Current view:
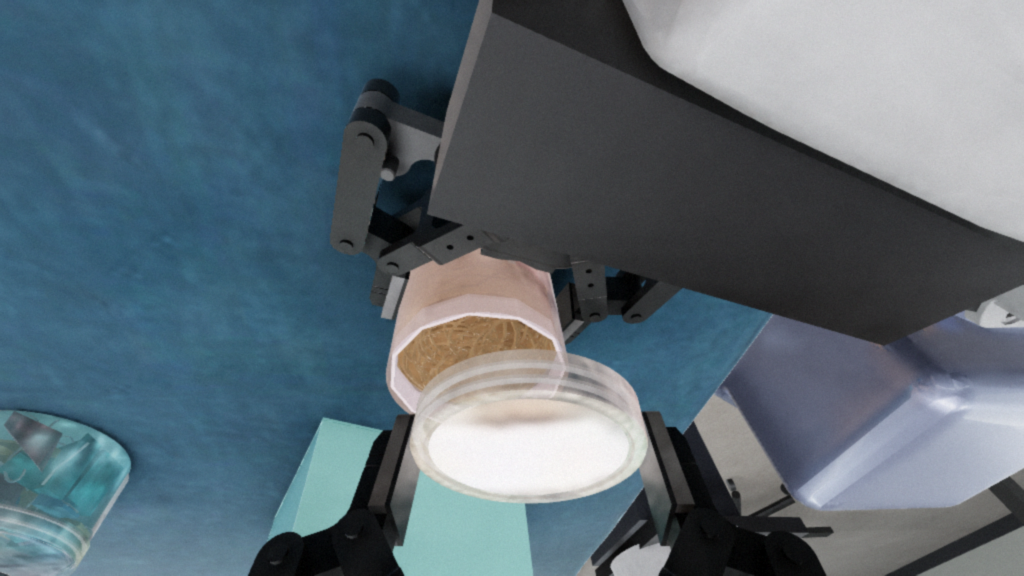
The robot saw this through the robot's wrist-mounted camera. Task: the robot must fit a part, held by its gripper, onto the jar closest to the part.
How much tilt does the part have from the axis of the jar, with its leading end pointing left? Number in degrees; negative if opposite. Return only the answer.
-6
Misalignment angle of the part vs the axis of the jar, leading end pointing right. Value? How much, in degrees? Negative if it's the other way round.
6
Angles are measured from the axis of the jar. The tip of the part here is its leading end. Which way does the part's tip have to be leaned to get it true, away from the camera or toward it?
Away
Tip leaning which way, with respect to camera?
Toward the camera.
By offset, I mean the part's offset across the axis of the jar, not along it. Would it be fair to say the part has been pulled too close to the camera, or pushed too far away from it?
pulled
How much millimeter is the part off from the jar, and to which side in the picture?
19.0 mm to the right
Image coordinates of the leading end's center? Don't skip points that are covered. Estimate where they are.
(527, 419)
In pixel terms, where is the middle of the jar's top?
(476, 377)
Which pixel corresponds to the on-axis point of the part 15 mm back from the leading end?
(528, 457)
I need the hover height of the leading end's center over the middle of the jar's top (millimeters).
25.6 mm
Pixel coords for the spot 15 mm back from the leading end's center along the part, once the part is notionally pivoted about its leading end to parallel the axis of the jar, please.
(532, 456)
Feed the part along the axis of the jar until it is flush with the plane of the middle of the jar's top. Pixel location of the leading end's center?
(519, 367)
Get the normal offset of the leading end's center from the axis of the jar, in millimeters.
19.4 mm
